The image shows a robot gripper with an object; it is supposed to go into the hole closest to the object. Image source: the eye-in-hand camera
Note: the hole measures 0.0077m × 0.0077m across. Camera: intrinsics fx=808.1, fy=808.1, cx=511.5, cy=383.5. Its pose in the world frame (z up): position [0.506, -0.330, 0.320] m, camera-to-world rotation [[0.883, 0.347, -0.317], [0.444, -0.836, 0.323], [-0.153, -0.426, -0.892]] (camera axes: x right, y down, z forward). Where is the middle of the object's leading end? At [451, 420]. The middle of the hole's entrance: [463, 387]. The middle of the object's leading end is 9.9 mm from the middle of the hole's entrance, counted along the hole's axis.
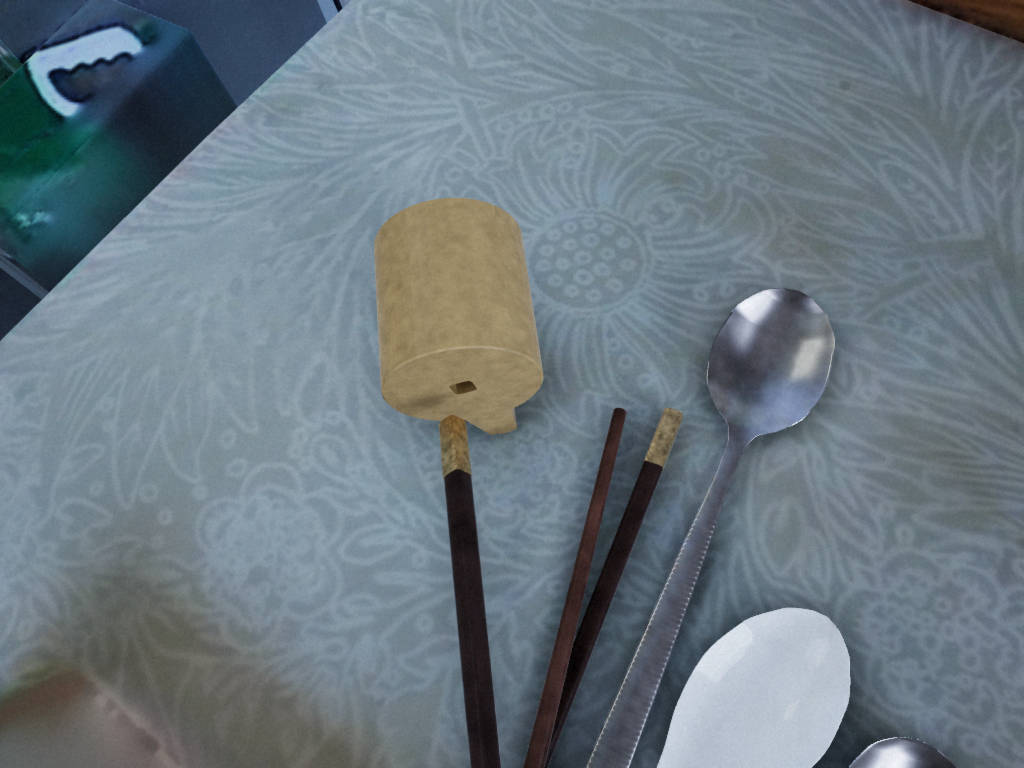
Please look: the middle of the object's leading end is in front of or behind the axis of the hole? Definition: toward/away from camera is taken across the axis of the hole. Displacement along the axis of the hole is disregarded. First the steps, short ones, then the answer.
Leading end at [451, 420], hole at [463, 387]
Gap along the axis ≈ 9.9 mm
Pushed straight in, it lands at [449, 393]
Its miss has a component of 4.2 px away from the viewer
Scale that way ≈ 1.37 px/mm
Offset = 4.2 / 1.37 = 3.1 mm
=> behind
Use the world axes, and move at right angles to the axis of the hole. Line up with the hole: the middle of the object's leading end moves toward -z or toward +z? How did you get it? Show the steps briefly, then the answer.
Move to the right ≈ 4.6 mm, along [0.82, 0.54, -0.17]
Move away from the viewer ≈ -3.1 mm, along [-0.14, -0.10, -0.98]
z: 4.6 × -0.17 + -3.1 × -0.98 = 2.3 mm
=> +z
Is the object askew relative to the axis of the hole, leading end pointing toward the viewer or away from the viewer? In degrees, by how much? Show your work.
If it were straight, the object would be seen about 66° from end-on
It's seen about 51° from end-on
Its rear end leans 66 - 51 = 15° toward the viewer, so its leading end points away from the viewer
=> away, 15°
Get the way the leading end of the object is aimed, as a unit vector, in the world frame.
[-0.58, 0.78, -0.25]
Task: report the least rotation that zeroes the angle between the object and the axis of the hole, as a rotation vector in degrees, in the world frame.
[12, 8, -3]
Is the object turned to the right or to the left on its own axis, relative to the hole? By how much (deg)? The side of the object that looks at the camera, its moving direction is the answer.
left, 24°
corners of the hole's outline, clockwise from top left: [447, 385], [470, 380], [478, 389], [456, 395]
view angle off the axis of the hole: 63°
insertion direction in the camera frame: [-0.12, -0.89, 0.44]
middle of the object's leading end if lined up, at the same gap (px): [466, 415]
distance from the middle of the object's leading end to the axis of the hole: 5.6 mm
